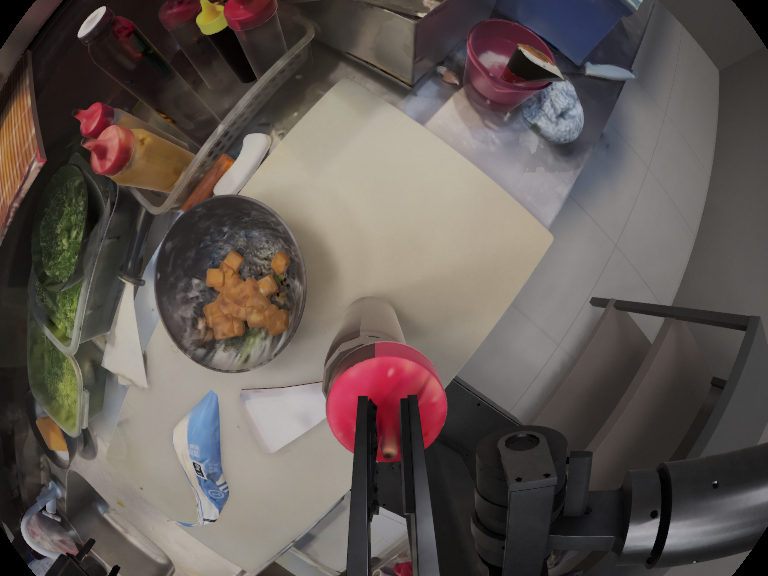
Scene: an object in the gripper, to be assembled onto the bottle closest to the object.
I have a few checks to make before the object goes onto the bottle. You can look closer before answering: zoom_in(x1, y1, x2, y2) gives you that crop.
zoom_in(250, 300, 500, 550)
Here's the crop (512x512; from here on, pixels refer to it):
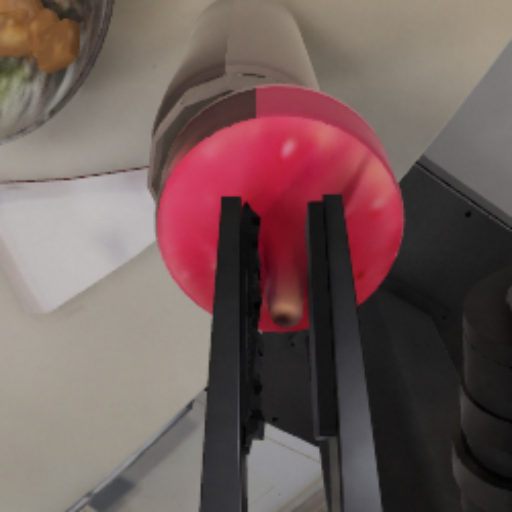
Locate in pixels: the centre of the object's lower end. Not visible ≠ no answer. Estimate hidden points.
(277, 196)
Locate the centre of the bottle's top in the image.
(241, 177)
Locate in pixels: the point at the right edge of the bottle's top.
(335, 176)
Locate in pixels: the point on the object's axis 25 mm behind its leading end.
(280, 238)
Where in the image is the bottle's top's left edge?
(146, 175)
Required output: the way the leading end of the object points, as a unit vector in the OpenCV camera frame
[-0.02, -0.05, 1.00]
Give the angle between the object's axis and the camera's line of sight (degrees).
23
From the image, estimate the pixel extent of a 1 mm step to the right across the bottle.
3.5
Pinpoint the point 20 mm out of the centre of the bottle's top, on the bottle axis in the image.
(239, 204)
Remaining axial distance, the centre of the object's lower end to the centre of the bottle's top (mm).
16.8 mm
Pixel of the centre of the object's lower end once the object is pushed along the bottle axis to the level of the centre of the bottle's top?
(275, 174)
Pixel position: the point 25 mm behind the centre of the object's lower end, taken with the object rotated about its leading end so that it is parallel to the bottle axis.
(280, 237)
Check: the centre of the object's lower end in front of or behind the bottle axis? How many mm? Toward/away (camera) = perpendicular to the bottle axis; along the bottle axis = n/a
1.0 mm in front
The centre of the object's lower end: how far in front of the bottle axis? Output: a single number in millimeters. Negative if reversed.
1.0
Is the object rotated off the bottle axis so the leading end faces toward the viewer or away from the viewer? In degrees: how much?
0 degrees
